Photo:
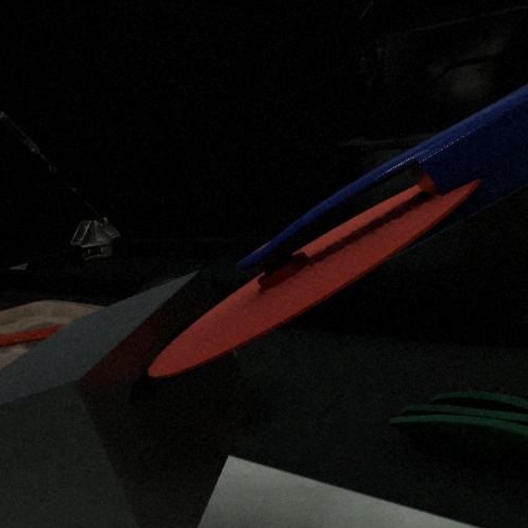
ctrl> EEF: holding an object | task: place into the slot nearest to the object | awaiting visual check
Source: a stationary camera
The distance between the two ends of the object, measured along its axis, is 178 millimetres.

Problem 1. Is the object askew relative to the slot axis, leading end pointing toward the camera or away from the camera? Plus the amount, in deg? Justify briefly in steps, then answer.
If it were straight, the object would be seen about 67° from end-on
It's seen about 76° from end-on
Its rear end leans 76 - 67 = 9° away from the camera, so its leading end points toward the camera
Answer: 9° toward
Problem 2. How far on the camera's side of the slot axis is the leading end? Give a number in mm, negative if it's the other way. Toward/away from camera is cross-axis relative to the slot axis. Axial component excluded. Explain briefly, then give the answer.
Leading end at [149, 368], slot at [174, 352]
Gap along the axis ≈ 1.0 mm
Pushed straight in, it lands at [145, 369]
Its miss has a component of 32.3 px toward the camera
Scale that way ≈ 1.72 px/mm
Offset = 32.3 / 1.72 = 18.8 mm
Answer: 18.8
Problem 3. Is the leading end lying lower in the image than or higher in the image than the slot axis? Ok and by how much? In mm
1.7 mm lower
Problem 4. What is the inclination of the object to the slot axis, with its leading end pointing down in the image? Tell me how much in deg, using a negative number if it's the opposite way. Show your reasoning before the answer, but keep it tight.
Leading end at [149, 368]
50 mm back along its center line: [403, 212]
If it were straight, that would be at [444, 277]
The difference has a component of 76.8 px up in the image
At about 6.17 px/mm, that's 76.8 / 6.17 = 12.4 mm
Its rear end leans asin(12.4 / 50) = 14° that way, so its leading end points down in the image
Answer: 14
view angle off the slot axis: 70°
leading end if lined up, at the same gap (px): [177, 351]
